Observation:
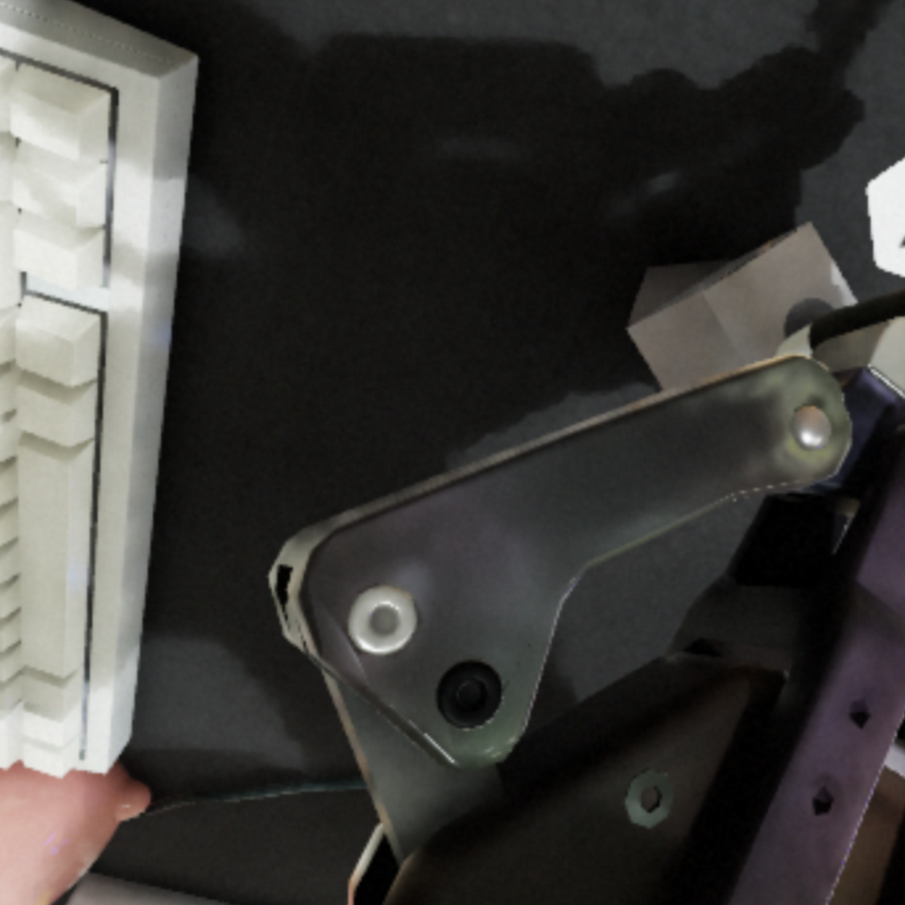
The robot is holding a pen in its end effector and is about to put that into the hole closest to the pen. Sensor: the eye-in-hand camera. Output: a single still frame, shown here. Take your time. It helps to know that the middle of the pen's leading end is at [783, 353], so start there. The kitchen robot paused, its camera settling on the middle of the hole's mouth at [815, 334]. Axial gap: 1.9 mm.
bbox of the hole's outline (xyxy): [784, 297, 846, 371]
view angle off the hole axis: 37 deg
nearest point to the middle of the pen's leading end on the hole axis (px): [821, 332]
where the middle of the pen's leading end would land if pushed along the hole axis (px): [778, 355]
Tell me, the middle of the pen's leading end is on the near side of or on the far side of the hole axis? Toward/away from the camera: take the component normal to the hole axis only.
near side
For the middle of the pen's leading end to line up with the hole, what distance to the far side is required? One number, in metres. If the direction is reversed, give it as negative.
0.0113
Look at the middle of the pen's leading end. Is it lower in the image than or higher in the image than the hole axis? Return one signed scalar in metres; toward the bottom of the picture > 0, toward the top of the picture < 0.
0.0017
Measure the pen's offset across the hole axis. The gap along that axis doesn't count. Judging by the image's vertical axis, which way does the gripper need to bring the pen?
Up
